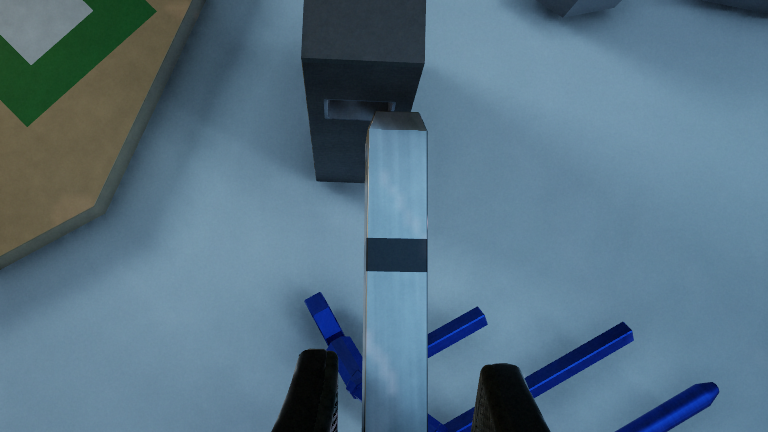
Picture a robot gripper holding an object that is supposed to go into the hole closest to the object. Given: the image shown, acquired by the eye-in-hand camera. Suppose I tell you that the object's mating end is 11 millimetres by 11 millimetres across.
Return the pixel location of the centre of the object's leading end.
[395, 117]

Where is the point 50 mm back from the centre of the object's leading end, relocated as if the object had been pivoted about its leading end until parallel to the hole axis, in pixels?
[388, 386]

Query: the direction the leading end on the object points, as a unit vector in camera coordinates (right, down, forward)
[0.01, -0.98, 0.18]

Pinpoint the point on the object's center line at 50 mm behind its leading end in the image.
[393, 386]

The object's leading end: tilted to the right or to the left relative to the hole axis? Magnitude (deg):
Left, 1 deg

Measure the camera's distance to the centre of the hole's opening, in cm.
17.6 cm

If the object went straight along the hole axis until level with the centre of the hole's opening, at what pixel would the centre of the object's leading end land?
[396, 98]

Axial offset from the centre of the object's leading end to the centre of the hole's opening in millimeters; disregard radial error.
3.7 mm

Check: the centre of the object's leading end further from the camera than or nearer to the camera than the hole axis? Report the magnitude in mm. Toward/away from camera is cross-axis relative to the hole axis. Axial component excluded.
Nearer, 8.7 mm

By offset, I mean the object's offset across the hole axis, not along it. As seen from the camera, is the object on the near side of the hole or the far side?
near

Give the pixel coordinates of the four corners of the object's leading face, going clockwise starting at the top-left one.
[372, 109], [422, 110], [417, 125], [370, 123]

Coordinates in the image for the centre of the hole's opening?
[359, 110]

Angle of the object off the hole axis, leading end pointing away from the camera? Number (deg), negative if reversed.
+1

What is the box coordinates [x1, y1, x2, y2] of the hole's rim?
[326, 99, 393, 120]
